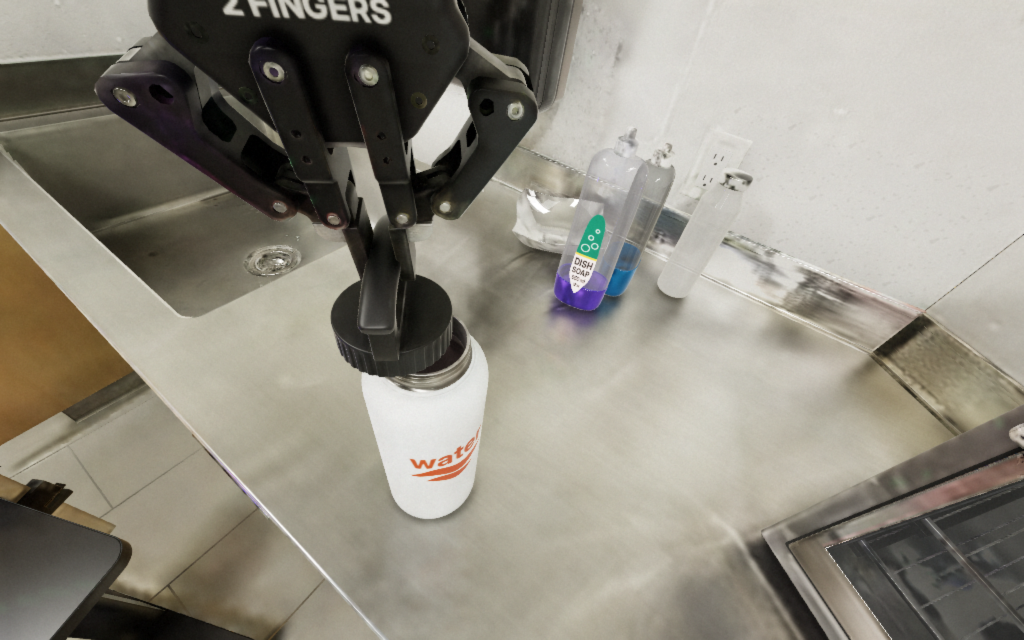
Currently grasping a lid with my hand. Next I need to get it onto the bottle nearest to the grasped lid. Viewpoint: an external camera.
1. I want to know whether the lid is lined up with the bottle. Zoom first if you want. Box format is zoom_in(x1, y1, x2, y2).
zoom_in(270, 180, 520, 430)
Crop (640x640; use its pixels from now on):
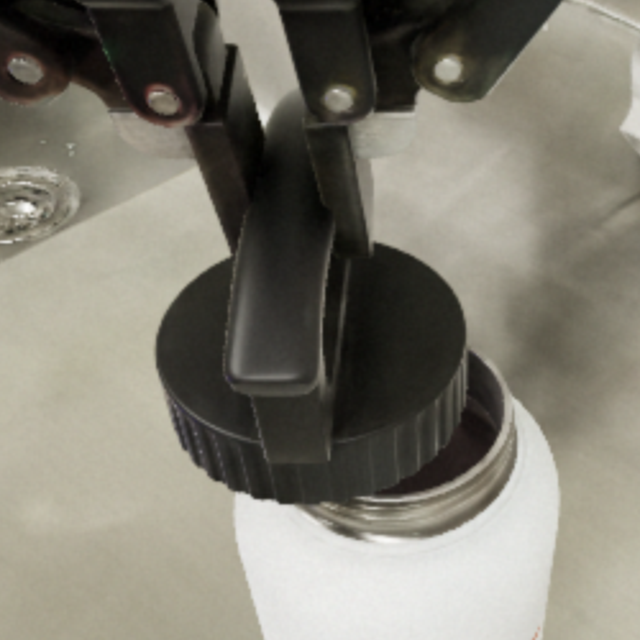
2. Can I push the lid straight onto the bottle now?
Not yet. Shift the lid 17.0 mm right and 1.9 mm away from the camera. Then guide it straight on.
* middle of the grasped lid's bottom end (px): (324, 389)
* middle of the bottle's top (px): (397, 405)
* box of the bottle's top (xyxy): [277, 325, 513, 501]
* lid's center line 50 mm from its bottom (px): (300, 229)
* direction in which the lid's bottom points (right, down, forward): [-0.12, 0.68, 0.72]
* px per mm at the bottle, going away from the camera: 2.9
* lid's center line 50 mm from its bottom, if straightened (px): (302, 228)
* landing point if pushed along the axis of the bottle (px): (328, 418)
